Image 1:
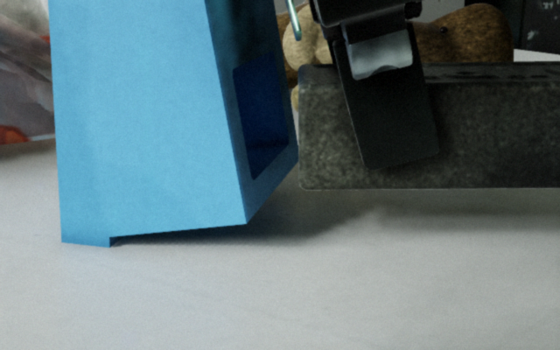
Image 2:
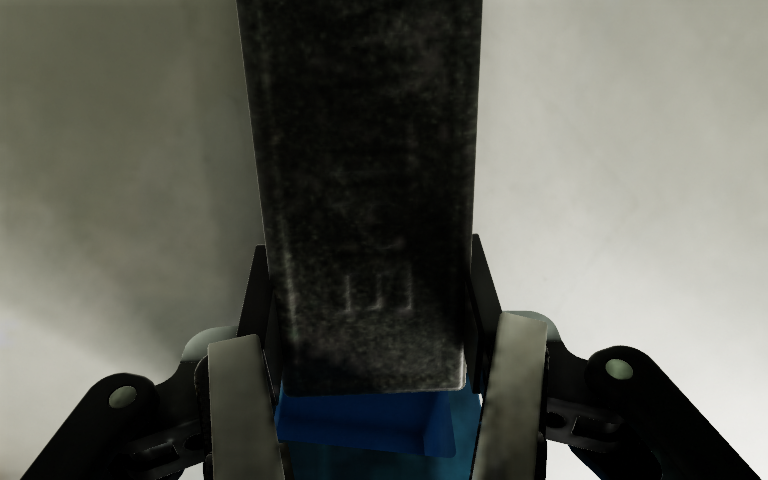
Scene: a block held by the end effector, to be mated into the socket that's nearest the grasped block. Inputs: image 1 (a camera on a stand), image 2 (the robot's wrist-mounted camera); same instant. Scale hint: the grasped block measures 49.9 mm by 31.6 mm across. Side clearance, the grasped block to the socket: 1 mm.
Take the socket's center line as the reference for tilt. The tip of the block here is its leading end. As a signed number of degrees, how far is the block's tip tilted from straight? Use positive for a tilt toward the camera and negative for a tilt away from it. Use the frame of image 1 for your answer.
+13°
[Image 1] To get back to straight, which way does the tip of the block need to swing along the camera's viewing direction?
Away from the camera
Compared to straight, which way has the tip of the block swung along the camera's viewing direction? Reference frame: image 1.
Toward the camera
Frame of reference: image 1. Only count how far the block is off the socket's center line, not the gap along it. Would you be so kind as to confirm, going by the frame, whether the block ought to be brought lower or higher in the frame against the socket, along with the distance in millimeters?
Higher, 5.2 mm
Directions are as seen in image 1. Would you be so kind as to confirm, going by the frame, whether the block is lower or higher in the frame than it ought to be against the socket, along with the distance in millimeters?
Lower, 5.2 mm
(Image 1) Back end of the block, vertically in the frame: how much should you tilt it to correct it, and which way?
7°, up
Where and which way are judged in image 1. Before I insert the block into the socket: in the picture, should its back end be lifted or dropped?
Lifted
